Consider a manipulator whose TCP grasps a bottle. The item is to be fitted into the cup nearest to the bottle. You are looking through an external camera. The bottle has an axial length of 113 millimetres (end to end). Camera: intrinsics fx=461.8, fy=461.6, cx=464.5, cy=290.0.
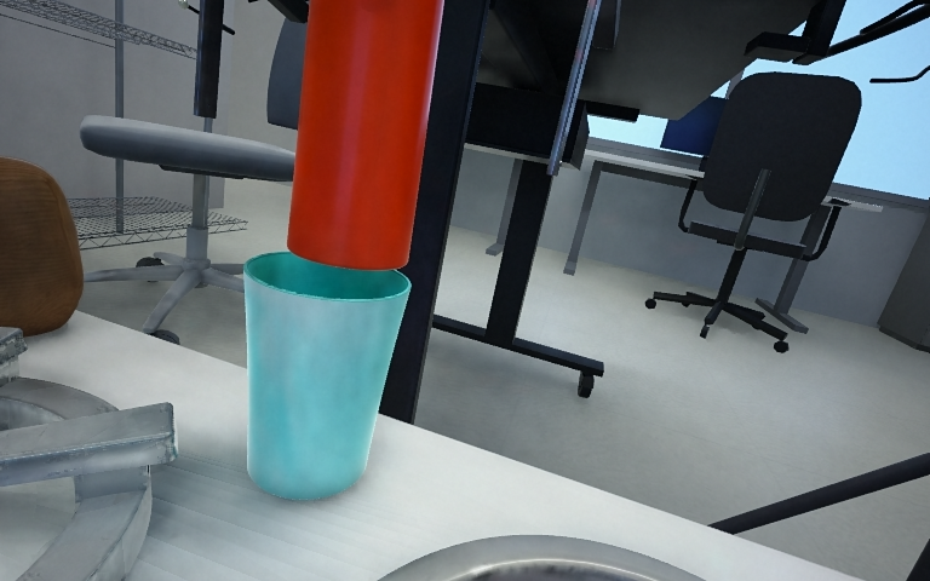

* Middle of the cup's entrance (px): (331, 272)
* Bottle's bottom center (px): (348, 256)
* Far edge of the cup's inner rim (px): (335, 254)
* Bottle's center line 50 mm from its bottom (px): (370, 79)
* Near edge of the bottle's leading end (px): (348, 270)
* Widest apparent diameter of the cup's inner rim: 162 px
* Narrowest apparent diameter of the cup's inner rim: 43 px
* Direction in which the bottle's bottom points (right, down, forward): [-0.18, 0.95, 0.24]
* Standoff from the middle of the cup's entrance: 6 mm
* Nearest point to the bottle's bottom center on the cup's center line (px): (334, 254)
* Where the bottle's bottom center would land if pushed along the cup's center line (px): (346, 274)

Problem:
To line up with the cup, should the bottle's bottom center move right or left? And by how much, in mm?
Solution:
Left, 4 mm

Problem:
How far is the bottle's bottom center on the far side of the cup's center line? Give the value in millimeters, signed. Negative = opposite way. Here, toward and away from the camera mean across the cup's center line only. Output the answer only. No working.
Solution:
0

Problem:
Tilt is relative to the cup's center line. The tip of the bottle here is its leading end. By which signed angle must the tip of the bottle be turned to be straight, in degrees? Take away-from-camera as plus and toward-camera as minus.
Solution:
+2°

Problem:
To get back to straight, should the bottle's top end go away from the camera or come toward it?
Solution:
Toward
